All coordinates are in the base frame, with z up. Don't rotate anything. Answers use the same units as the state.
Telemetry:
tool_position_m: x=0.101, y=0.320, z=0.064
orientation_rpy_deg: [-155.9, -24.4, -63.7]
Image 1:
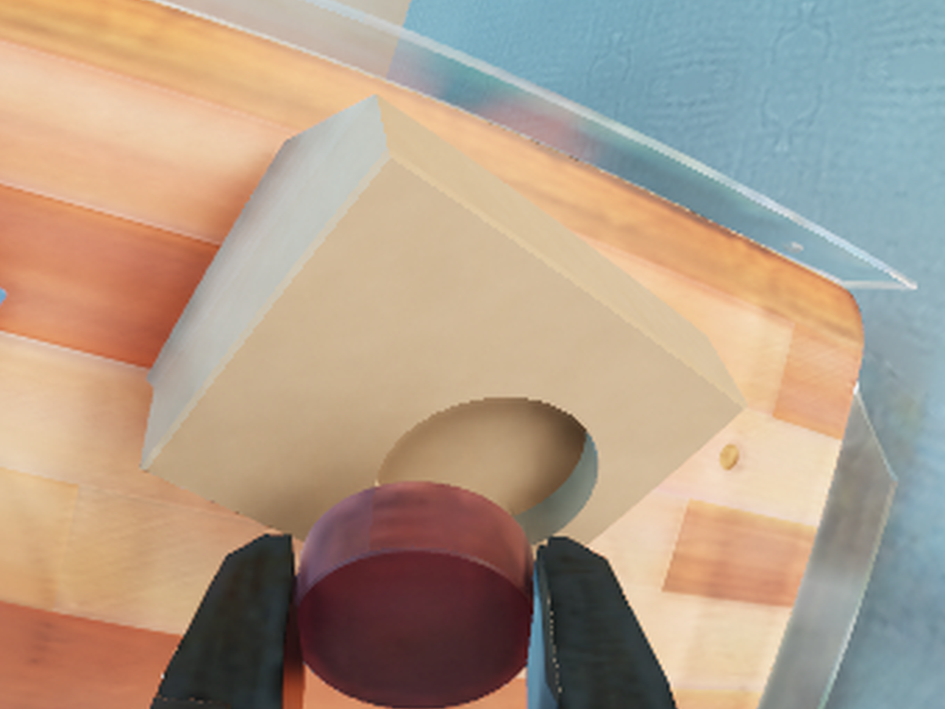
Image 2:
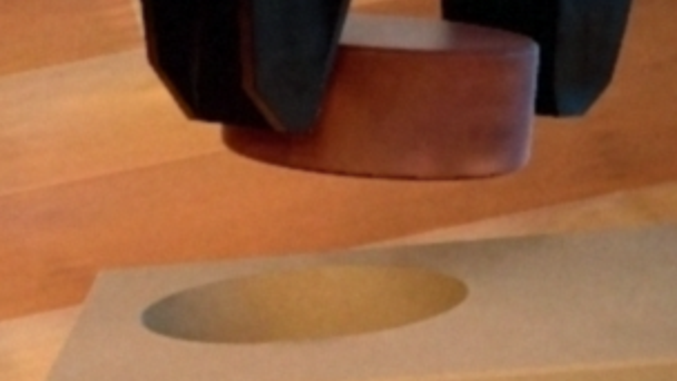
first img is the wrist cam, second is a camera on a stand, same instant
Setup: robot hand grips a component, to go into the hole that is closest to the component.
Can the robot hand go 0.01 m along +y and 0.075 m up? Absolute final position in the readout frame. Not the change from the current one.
x=0.101, y=0.330, z=0.139
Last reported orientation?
[-155.9, -24.4, -63.7]
